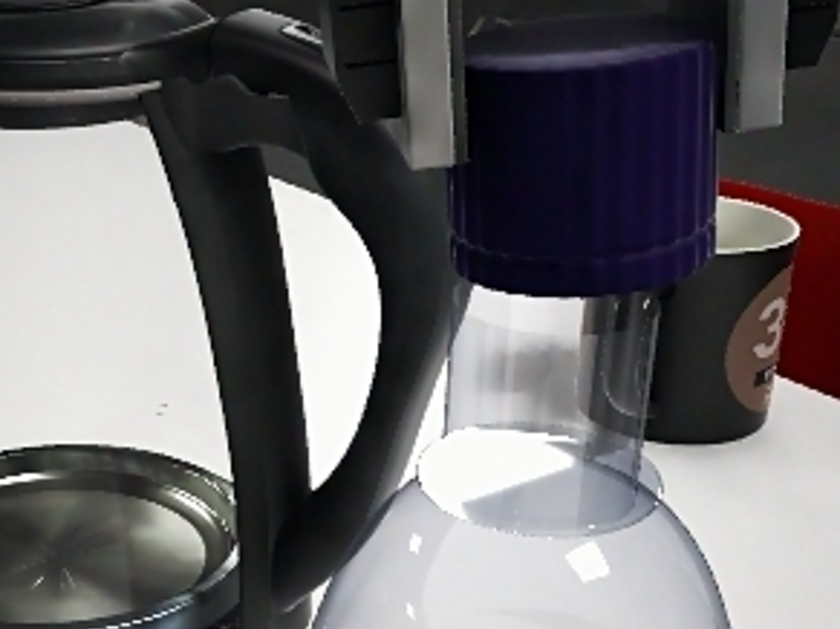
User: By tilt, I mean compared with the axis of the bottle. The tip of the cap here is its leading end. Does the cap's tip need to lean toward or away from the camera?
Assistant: It needs to lean toward the camera.

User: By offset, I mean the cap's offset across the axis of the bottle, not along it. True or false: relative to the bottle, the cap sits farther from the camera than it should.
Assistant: False

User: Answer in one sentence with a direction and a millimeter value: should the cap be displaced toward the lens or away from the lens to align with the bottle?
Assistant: It should be displaced 5.6 mm away from the lens.

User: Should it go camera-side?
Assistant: No.

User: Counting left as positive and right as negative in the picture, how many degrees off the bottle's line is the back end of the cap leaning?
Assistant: 6°

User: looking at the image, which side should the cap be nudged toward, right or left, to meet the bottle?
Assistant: left

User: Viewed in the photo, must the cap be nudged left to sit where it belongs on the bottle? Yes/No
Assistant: Yes

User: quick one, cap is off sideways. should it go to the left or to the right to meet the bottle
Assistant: to the left
